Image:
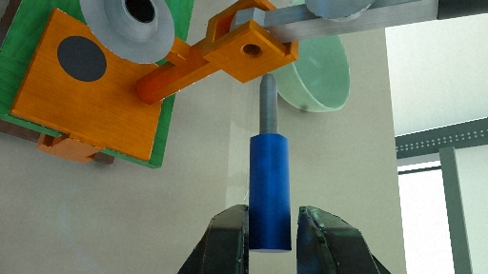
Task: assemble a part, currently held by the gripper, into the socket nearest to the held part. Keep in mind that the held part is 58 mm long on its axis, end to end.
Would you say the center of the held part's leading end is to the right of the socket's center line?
Yes

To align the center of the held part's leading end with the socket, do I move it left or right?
Left

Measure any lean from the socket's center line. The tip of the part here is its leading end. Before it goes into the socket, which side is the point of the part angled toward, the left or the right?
It's angled toward the left.

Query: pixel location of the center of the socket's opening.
(251,51)

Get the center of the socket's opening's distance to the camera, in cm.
12.9 cm

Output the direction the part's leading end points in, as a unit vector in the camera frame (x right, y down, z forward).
[0.02, -0.92, 0.39]

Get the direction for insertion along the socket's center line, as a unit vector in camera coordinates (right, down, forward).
[0.11, -0.92, 0.38]

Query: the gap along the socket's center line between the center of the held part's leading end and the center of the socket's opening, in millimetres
10.1 mm

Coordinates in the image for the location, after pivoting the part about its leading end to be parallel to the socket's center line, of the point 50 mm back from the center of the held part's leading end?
(254,220)

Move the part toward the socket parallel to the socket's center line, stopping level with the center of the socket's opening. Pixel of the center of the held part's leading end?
(270,51)
